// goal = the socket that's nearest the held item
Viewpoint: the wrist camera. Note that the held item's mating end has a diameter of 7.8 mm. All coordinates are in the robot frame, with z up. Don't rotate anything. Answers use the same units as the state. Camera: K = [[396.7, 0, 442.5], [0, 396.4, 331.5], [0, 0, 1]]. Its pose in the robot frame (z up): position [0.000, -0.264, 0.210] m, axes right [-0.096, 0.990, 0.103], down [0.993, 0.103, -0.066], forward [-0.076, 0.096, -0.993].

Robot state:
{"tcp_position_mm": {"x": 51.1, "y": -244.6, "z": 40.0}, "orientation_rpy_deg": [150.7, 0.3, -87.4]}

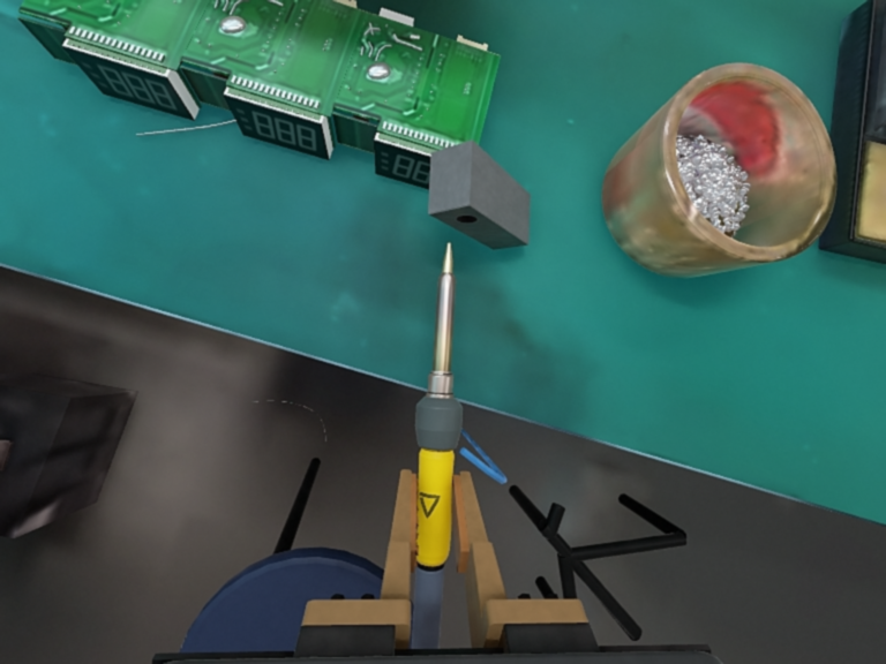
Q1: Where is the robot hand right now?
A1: {"x": 51.1, "y": -244.6, "z": 40.0}
